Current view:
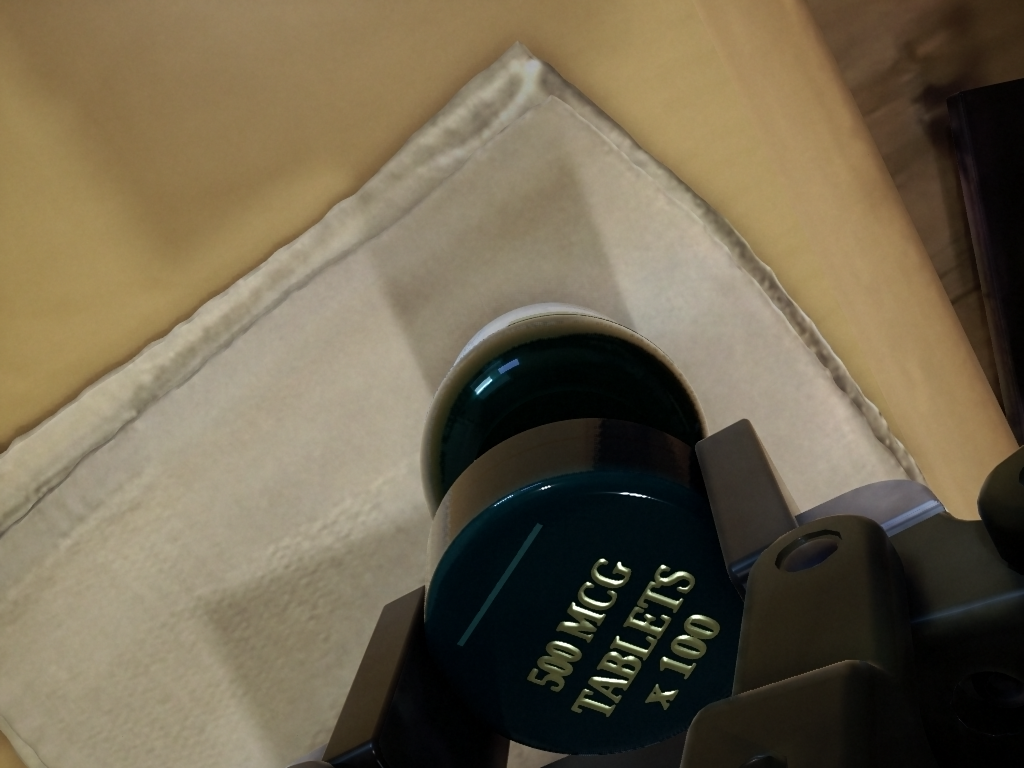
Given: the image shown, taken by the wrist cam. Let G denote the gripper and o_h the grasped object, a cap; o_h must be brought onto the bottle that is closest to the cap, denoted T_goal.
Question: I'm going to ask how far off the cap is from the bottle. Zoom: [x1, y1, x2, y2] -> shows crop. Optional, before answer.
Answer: [360, 208, 920, 768]
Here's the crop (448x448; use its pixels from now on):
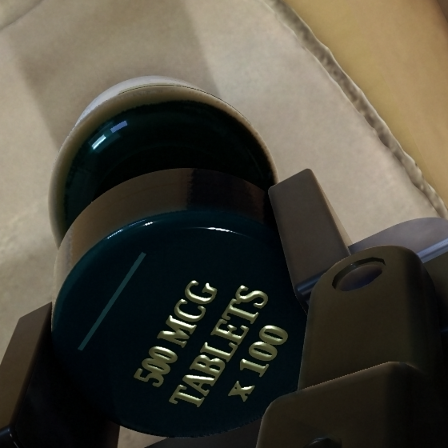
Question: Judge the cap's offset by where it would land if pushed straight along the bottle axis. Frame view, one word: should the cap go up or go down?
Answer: up
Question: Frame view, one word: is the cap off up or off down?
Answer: down
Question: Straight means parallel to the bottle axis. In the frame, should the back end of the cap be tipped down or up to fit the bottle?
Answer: up
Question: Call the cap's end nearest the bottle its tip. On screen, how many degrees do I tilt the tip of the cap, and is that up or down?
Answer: 19°, down
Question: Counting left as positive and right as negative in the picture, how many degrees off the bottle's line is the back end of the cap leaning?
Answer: -2°
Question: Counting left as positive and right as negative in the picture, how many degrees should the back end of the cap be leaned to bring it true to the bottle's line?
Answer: 2°
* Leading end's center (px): (180, 280)
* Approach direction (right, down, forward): [0.01, -0.10, 1.00]
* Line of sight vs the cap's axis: 34°
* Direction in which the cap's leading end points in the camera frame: [-0.03, -0.41, 0.91]
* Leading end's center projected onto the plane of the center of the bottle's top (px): (173, 247)
